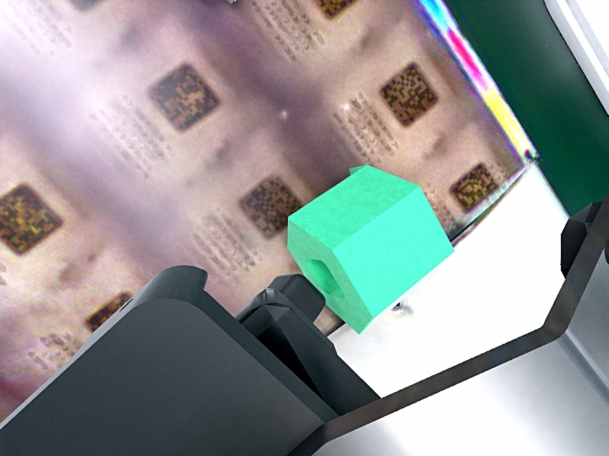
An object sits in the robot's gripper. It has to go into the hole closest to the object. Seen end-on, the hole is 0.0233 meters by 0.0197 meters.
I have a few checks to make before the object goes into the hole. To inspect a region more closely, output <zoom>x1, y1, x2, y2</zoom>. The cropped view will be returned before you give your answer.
<zoom>230, 220, 360, 350</zoom>
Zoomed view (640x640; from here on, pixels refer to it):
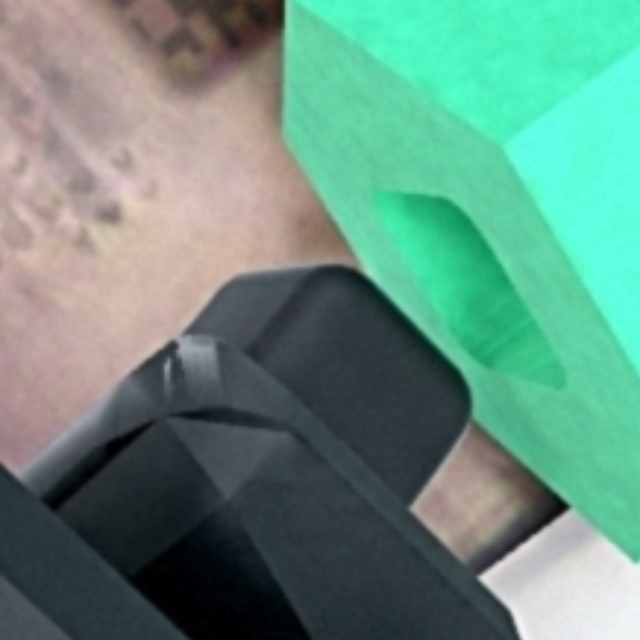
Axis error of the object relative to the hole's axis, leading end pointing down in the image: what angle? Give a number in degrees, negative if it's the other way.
-15
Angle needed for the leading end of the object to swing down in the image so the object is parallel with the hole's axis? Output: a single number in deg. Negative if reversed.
+15
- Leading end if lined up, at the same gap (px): [372, 356]
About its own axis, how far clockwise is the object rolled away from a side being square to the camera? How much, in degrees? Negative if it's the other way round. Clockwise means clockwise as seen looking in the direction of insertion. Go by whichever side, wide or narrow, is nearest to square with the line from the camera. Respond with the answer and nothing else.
+21
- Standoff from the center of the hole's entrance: 10.3 mm
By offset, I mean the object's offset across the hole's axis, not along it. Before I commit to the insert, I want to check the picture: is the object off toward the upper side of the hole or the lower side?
It's off toward the upper side in the picture.
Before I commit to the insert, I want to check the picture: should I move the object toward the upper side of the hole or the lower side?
Move it toward the lower side in the picture.
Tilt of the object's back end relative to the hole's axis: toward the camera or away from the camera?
Toward
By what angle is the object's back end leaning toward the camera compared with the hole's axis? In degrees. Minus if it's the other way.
+7
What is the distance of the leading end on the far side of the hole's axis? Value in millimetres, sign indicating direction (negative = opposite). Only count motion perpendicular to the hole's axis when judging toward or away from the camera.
-5.0
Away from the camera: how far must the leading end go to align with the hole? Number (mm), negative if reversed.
+5.0
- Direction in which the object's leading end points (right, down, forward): [0.58, -0.69, 0.44]
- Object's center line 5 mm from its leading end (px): [329, 369]
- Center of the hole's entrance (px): [465, 286]
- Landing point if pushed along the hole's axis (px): [460, 252]
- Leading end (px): [364, 323]
